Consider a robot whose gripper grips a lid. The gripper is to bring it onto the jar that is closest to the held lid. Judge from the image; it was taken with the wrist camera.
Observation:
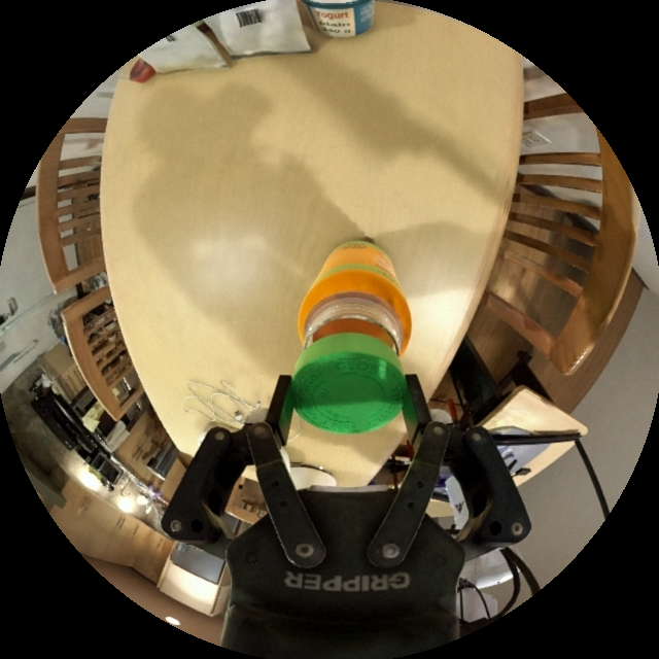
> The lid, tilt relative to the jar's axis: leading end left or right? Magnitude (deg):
left, 4.3 degrees
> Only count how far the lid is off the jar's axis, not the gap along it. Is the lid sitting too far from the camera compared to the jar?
Yes
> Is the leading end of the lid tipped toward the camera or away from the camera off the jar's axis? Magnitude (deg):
away, 0.7 degrees
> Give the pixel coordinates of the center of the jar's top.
(350, 358)
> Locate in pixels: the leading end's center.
(348, 379)
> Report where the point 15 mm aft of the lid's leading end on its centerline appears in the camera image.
(348, 396)
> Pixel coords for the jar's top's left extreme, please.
(302, 353)
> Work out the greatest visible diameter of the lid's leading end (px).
108 px
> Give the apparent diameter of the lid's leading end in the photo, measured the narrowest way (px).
81 px
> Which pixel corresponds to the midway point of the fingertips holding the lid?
(348, 379)
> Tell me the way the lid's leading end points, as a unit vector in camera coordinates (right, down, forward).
[0.06, -0.49, 0.87]
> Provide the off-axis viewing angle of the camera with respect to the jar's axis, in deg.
37.2 degrees
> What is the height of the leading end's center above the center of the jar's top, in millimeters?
7.2 mm
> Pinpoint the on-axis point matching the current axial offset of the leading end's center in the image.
(350, 365)
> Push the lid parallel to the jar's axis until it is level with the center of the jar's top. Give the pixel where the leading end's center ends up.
(349, 372)
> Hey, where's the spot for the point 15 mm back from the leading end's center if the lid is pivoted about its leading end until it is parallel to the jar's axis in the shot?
(346, 396)
